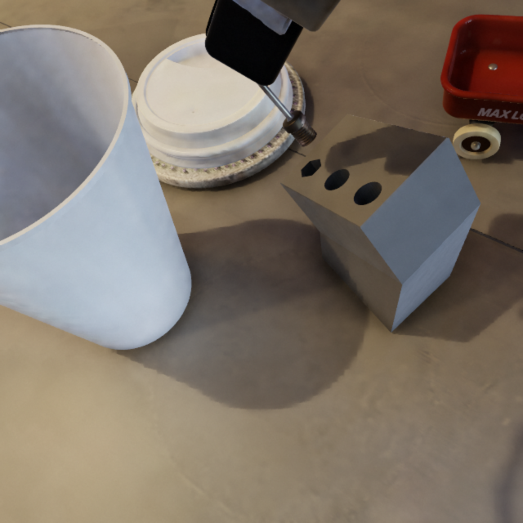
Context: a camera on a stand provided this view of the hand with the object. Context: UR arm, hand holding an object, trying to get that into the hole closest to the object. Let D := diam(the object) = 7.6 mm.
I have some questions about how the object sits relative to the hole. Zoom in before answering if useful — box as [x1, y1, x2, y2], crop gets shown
[220, 50, 370, 200]
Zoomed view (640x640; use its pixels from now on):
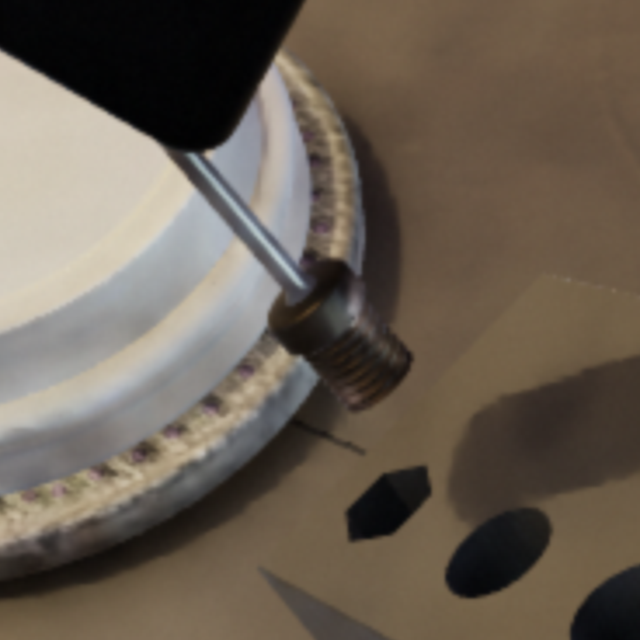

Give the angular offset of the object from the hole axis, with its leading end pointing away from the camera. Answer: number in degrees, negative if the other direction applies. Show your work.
If it were straight, the object would be seen about 62° from end-on
It's seen about 66° from end-on
Its tail end leans 66 - 62 = 4° away from the camera, so its leading end points toward the camera
So: -4

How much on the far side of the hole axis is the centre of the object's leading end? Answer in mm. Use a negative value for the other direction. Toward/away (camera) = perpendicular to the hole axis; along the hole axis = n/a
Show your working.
Leading end at (378, 380), hole at (497, 552)
Gap along the axis ≈ 16.0 mm
Pushed straight in, it lands at (480, 523)
Its miss has a component of 33.9 px away from the camera
Scale that way ≈ 6.71 px/mm
Offset = 33.9 / 6.71 = 5.1 mm
So: 5.1

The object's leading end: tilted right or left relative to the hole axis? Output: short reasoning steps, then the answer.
Leading end at (378, 380)
20 mm back along its center line: (213, 187)
If it were straight, that would be at (233, 178)
The difference has a component of 21.9 px left
At about 14.21 px/mm, that's 21.9 / 14.21 = 1.5 mm
Its tail end leans asin(1.5 / 20) = 4° that way, so its leading end points right
So: Right
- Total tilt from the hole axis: 6 degrees
